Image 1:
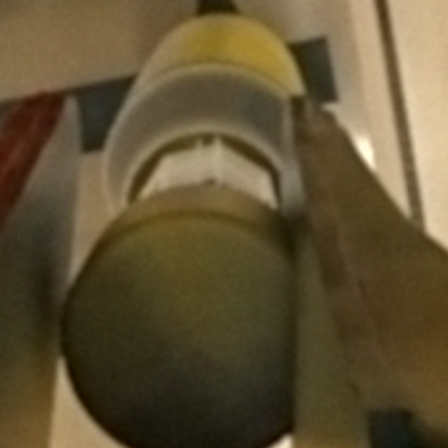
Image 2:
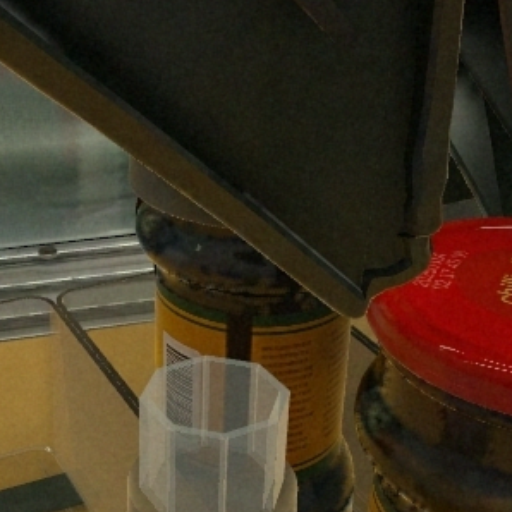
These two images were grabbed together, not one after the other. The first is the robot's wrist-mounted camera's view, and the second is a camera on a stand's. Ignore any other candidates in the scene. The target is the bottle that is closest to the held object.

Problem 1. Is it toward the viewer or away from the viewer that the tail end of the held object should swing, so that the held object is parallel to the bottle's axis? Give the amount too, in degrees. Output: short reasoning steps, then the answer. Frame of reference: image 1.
Leading end at (201, 300)
10 mm back along its center line: (198, 323)
If it were straight, that would be at (198, 330)
The difference has a component of 6.6 px toward the viewer
At about 8.96 px/mm, that's 6.6 / 8.96 = 0.7 mm
Its tail end leans asin(0.7 / 10) = 4° that way, so its leading end points away from the viewer
Answer: away, 4 degrees

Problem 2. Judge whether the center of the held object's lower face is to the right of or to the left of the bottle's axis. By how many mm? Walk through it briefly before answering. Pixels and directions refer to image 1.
Leading end at (201, 300), bottle at (205, 241)
Gap along the axis ≈ 31.2 mm
Pushed straight on, it lands at (208, 230)
Its miss has a component of 1.6 px to the right
Scale that way ≈ 7.4 px/mm
Offset = 1.6 / 7.4 = 0.2 mm
Answer: right, 0.2 mm

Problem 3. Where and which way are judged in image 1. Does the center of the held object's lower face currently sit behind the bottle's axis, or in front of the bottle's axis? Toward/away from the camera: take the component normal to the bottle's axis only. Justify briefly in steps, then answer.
Image 1: leading end at (201, 300), bottle at (205, 241)
Image 2: leading end at (235, 188), bottle at (215, 394)
Let g be the gap along the axis, d the offset away from image 1's camera, and s the offset to the right in image 1
s ≈ 0.2 mm
In image 1 it looks 6.7 mm out along the axis: 0.27 g + 0.96 d = 6.7
In image 2 it looks 26.0 mm out along the axis: 0.83 g - 0.12 d - 0.54 s = 26.0
Solving: g = 31.2 mm, d = -1.8 mm
Answer: in front
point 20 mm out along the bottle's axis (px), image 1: (201, 285)
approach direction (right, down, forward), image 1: [-0.05, -0.04, 1.00]
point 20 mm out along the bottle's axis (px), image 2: (219, 267)
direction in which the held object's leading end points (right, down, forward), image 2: [-0.09, 0.89, 0.45]
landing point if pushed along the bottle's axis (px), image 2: (227, 394)

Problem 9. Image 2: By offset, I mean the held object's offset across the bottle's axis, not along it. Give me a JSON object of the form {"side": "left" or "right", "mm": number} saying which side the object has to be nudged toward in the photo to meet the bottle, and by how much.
{"side": "left", "mm": 1.7}
